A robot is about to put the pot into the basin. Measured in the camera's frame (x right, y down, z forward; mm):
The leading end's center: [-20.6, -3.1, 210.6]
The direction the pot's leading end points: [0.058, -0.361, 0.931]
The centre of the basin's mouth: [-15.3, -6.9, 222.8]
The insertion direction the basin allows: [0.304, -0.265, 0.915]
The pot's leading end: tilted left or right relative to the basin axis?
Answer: Left
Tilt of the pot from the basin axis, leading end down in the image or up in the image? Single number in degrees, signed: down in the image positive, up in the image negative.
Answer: -5
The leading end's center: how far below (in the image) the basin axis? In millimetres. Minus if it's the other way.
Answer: +0.3
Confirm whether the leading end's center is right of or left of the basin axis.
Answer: Left
